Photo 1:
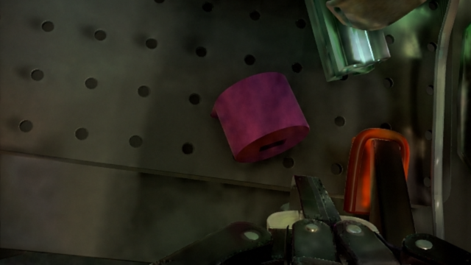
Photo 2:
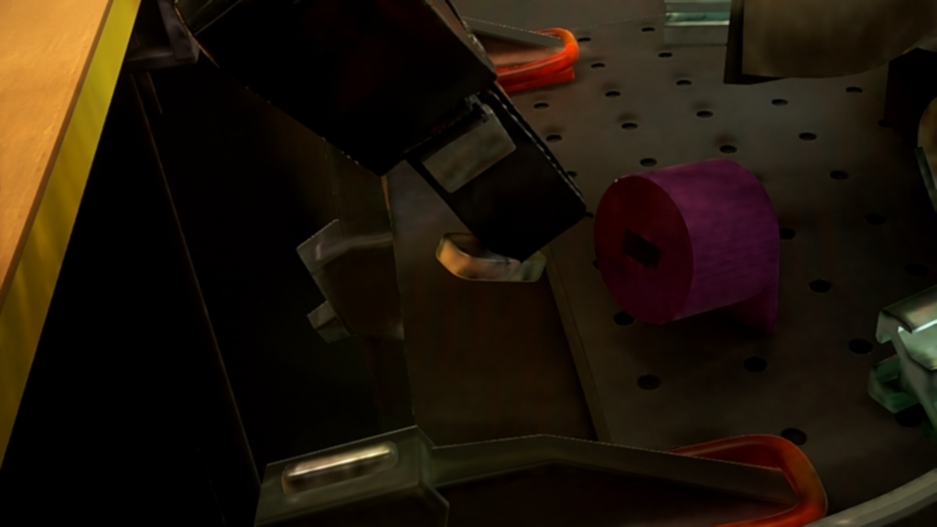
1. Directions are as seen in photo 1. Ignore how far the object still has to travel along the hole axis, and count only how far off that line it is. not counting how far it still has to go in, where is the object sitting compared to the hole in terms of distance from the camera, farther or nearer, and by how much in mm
nearer, 2 mm
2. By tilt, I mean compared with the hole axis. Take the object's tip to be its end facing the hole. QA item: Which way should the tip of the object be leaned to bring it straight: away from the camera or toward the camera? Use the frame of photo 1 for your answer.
The tip should be leaned 14.5° toward the camera.
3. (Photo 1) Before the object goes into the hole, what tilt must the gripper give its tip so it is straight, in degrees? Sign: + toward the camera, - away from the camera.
+14.5°
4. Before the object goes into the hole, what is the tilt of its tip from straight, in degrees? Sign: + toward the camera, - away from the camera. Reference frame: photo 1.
-14.5°
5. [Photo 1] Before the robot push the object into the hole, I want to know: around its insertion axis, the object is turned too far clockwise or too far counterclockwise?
Too far clockwise
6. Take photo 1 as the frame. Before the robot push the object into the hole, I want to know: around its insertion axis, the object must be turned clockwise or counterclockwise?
Counterclockwise
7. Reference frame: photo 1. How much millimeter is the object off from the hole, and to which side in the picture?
5 mm to the left
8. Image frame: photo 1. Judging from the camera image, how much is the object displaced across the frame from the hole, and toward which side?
5 mm toward the left
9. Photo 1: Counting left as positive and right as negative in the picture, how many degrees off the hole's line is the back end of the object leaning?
-9.3°
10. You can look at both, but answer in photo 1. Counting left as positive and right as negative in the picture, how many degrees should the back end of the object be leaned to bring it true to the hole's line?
9.3°
